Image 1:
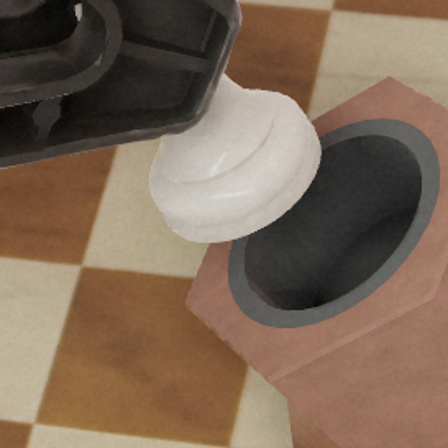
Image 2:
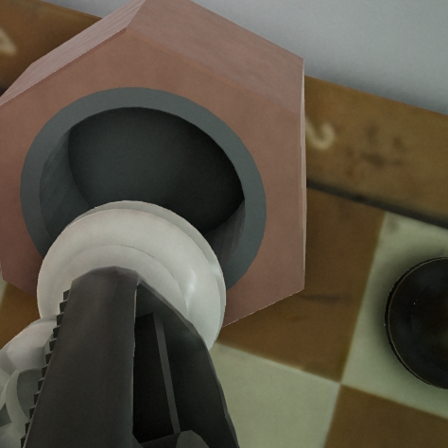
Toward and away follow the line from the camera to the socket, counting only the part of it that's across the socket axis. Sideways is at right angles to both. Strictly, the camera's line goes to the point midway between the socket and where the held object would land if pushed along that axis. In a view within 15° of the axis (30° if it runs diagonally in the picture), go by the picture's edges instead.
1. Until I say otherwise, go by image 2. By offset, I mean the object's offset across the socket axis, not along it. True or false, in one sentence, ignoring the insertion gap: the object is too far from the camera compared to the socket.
True, it is too far from the camera.
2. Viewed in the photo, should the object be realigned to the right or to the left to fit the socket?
Left
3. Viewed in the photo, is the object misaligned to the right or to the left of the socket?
Right
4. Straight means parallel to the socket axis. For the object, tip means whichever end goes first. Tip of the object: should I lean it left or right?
Left.
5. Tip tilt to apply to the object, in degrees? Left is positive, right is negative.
+7°
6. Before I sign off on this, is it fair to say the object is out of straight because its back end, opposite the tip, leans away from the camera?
No
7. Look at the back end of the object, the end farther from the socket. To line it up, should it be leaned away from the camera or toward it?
Away
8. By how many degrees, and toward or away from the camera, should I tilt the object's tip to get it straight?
8 degrees, toward the camera.
